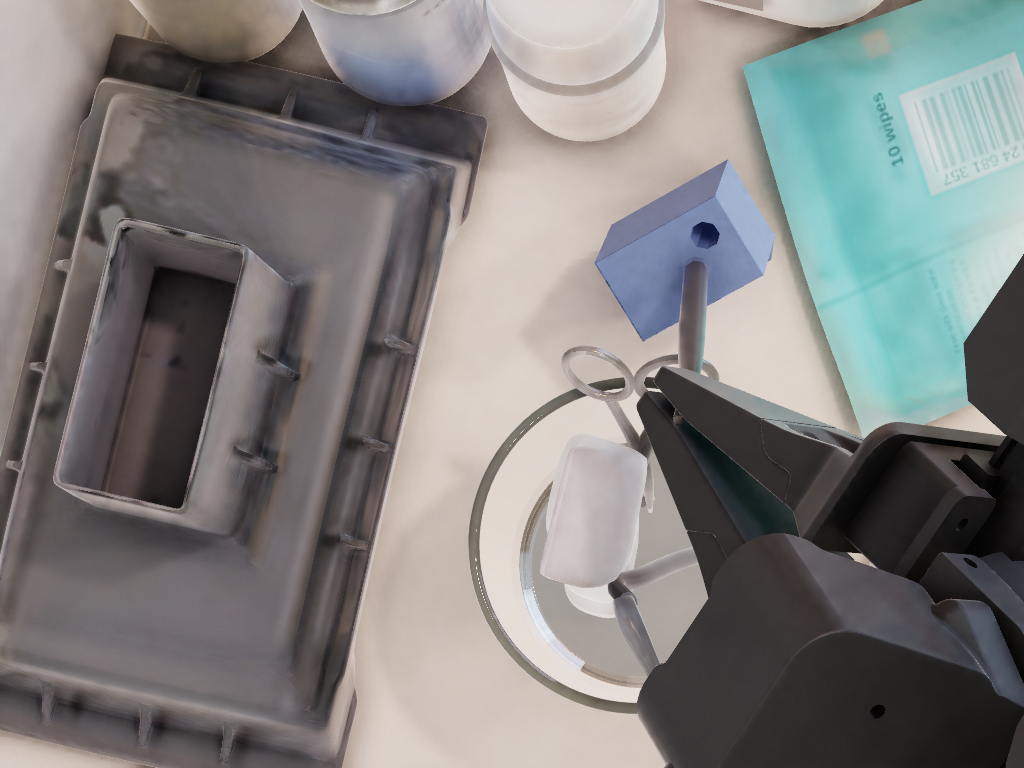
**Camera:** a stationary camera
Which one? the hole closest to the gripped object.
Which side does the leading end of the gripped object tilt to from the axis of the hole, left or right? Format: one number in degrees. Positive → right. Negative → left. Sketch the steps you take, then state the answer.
Leading end at [695, 266]
50 mm back along its center line: [689, 334]
If it were straight, that would be at [674, 327]
The difference has a component of 16.2 px right
At about 4.46 px/mm, that's 16.2 / 4.46 = 3.6 mm
Its tail end leans asin(3.6 / 50) = 4° that way, so its leading end points left
Answer: -4

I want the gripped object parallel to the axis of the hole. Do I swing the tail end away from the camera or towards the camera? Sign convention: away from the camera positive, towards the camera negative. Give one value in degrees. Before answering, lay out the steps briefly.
Leading end at [695, 266]
50 mm back along its center line: [689, 334]
If it were straight, that would be at [674, 327]
The difference has a component of 2.4 px away from the camera
At about 4.24 px/mm, that's 2.4 / 4.24 = 0.6 mm
Its tail end leans asin(0.6 / 50) = 1° that way, so its leading end points towards the camera
Answer: -1

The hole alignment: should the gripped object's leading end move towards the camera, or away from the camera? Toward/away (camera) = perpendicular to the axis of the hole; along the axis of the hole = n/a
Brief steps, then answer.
Leading end at [695, 266], hole at [705, 235]
Gap along the axis ≈ 4.2 mm
Pushed straight in, it lands at [697, 262]
Its miss has a component of 27.9 px away from the camera
Scale that way ≈ 4.03 px/mm
Offset = 27.9 / 4.03 = 6.9 mm
Answer: towards

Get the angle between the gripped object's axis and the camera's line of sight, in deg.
18°

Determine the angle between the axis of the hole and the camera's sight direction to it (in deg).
16°

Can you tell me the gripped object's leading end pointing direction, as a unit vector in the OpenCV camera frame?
[0.08, -0.33, 0.94]
